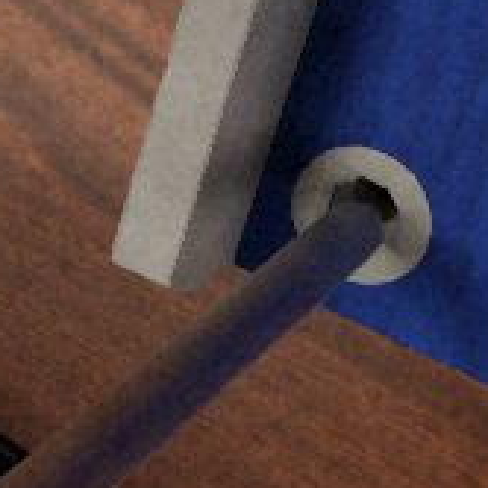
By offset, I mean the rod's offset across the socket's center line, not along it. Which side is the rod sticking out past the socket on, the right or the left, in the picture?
right
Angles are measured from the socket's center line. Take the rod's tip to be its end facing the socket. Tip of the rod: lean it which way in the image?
Left
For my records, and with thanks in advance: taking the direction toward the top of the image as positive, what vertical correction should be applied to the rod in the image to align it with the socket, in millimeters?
-1 mm
